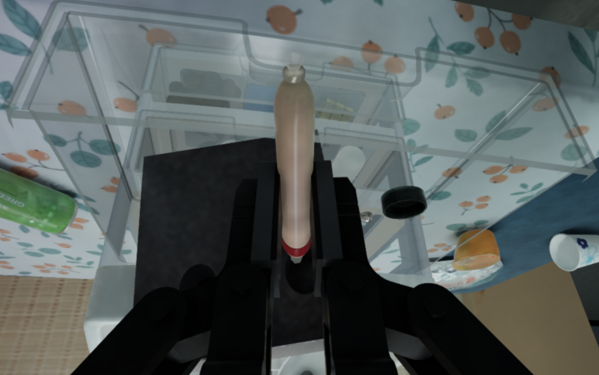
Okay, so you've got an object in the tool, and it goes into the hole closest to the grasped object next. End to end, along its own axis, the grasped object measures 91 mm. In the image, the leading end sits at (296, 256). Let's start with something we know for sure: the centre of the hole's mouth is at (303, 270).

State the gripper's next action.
Swing the object's back end 5.2° to the left and 10.0° nearer to the camera, pivoting on its leading end. Move the object 2.0 mm to the right and 5.0 mm nearer to the camera. Then slide it straight in.
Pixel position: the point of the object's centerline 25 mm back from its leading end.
(296, 221)
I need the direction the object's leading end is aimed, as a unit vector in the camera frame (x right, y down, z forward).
[0.01, 0.66, 0.75]
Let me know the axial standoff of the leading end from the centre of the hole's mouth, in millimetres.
3.6
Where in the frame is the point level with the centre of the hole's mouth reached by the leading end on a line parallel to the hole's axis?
(297, 259)
